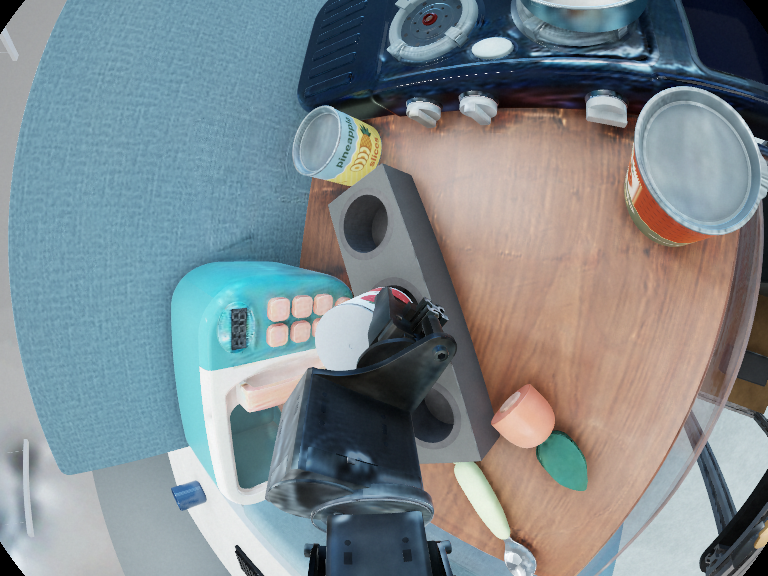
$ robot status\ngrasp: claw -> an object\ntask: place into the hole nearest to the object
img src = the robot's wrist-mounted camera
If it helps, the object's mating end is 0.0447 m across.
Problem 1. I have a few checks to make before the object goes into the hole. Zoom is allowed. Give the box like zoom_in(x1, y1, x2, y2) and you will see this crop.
zoom_in(250, 190, 470, 410)
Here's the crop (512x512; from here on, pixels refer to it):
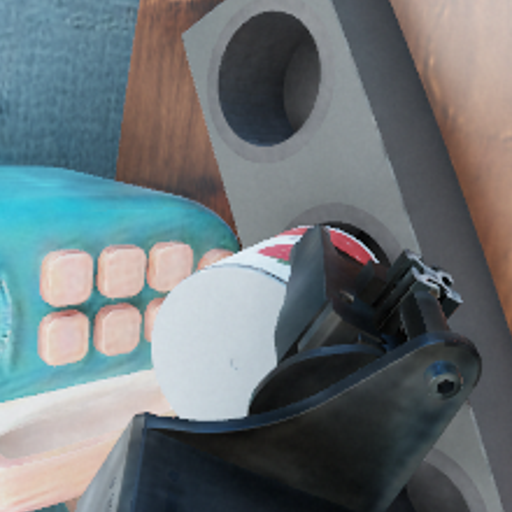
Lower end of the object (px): (318, 298)
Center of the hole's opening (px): (335, 295)
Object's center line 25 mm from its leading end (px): (289, 321)
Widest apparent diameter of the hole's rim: 147 px
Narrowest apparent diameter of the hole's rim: 117 px
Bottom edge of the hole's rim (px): (350, 367)
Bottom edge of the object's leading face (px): (337, 367)
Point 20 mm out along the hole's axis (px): (294, 303)
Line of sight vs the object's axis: 23°
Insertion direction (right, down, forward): [0.62, -0.05, 0.78]
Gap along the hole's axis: 11.0 mm
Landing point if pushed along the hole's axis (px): (340, 293)

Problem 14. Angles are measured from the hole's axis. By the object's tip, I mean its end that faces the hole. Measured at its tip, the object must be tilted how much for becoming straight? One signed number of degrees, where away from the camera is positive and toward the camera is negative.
-18°

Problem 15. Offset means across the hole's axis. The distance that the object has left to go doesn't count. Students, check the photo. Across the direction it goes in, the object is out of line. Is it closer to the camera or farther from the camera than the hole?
Closer

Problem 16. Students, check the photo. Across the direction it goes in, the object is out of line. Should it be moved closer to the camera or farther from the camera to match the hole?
Farther

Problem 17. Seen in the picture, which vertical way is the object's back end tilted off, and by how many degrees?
Down, 10°

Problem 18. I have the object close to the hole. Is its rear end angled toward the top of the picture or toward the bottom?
Bottom
